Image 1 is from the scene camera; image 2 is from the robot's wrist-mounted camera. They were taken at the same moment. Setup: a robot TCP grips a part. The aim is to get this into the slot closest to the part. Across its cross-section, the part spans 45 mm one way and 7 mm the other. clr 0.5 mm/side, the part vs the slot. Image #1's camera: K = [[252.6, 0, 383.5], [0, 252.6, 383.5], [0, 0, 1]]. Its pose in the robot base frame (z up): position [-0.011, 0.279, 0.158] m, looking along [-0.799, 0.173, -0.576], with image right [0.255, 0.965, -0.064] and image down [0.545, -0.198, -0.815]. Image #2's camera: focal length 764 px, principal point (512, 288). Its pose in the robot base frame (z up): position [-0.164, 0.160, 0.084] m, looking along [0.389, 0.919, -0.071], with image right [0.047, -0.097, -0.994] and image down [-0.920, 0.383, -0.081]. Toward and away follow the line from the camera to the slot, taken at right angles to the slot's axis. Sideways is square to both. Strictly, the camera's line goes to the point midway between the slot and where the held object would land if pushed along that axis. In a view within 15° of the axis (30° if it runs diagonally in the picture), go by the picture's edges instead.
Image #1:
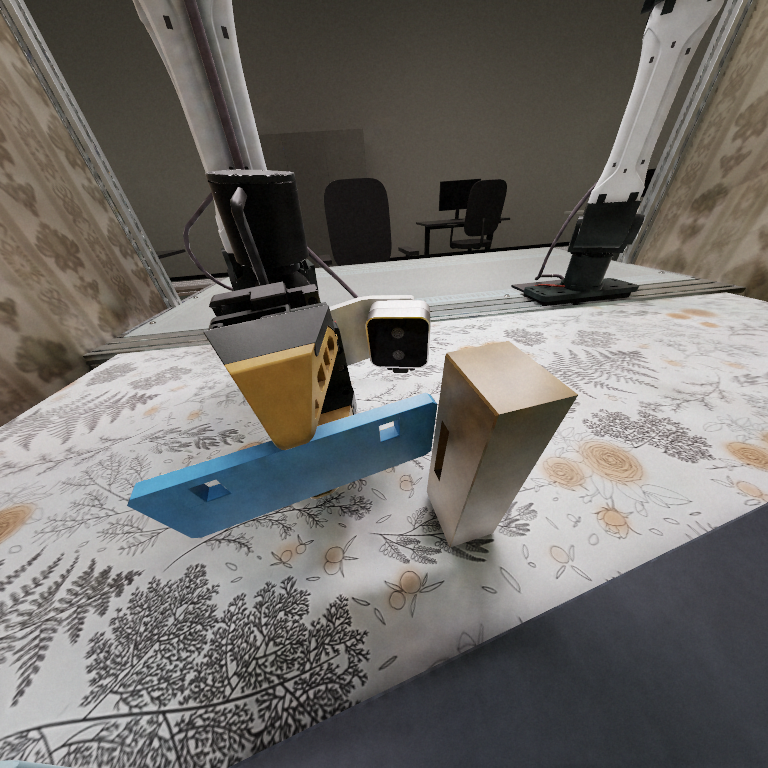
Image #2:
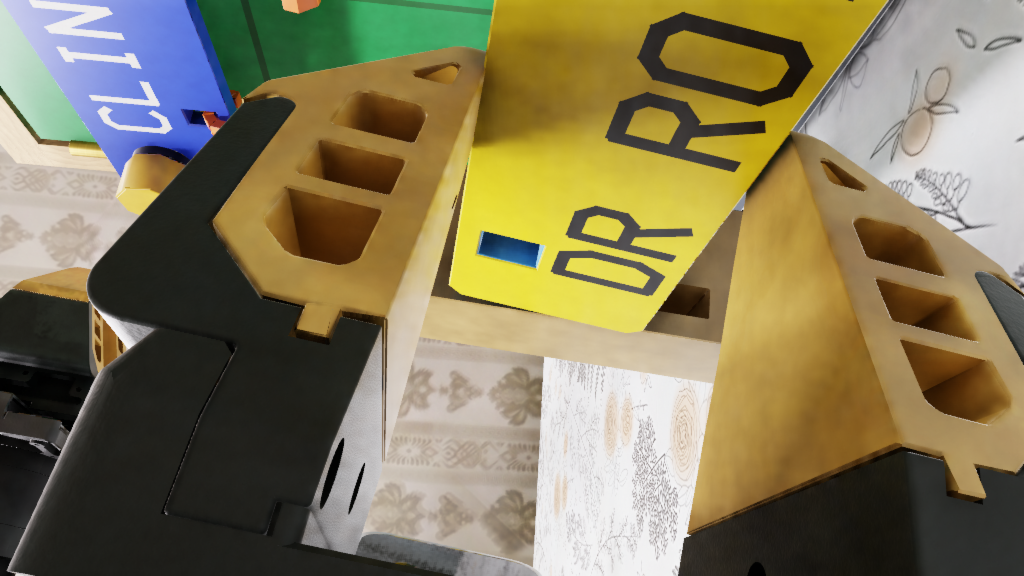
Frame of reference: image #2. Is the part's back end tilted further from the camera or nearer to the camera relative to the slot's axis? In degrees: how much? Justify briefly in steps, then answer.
If it were straight, the part would be seen about 23° from end-on
It's seen about 28° from end-on
Its back end leans 28 - 23 = 5° further from the camera, so its leading end points nearer to the camera
So: Further, 5°
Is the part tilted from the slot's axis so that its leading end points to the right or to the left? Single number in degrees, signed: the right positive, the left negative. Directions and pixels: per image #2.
-1
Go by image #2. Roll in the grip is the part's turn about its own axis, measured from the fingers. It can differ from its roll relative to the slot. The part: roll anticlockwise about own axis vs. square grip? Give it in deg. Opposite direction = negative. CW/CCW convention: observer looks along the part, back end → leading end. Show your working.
Across its leading end, its midline runs from (457, 279) to (634, 321)
Square in the fingers, that would run from (457, 280) to (634, 321)
So it's rolled about 0°
So: 0
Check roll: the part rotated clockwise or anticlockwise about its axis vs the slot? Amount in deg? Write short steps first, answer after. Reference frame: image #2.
Across its leading end, its midline runs from (457, 279) to (634, 321)
Matched to the slot, that would run from (456, 284) to (634, 316)
So it's rolled about 4° clockwise
So: Clockwise, 4°
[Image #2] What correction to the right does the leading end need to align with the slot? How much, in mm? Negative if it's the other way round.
13.4
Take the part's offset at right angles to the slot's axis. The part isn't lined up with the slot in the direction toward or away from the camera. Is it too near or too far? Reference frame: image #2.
Too near
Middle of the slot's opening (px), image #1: (440, 453)
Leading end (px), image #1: (431, 424)
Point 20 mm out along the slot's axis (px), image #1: (405, 462)
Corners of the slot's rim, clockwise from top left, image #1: (441, 419), (449, 432), (439, 482), (433, 470)
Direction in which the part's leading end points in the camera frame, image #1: [0.94, -0.28, 0.21]
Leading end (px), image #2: (546, 300)
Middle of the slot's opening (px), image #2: (615, 288)
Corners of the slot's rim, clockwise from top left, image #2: (523, 258), (710, 288), (709, 319), (518, 288)
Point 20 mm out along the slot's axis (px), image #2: (636, 252)
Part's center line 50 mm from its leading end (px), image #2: (600, 175)
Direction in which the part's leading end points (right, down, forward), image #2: [-0.15, 0.45, 0.88]
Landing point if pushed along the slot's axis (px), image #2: (544, 306)
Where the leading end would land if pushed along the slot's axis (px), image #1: (437, 423)
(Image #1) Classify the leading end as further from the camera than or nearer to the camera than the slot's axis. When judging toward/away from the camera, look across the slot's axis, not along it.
Nearer
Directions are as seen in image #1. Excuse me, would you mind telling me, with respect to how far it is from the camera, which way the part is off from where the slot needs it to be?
Too near the camera
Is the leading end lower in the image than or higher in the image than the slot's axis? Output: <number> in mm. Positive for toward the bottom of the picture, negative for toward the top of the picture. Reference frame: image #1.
-15.5
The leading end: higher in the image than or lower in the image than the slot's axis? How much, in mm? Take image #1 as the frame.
Higher, 15.5 mm
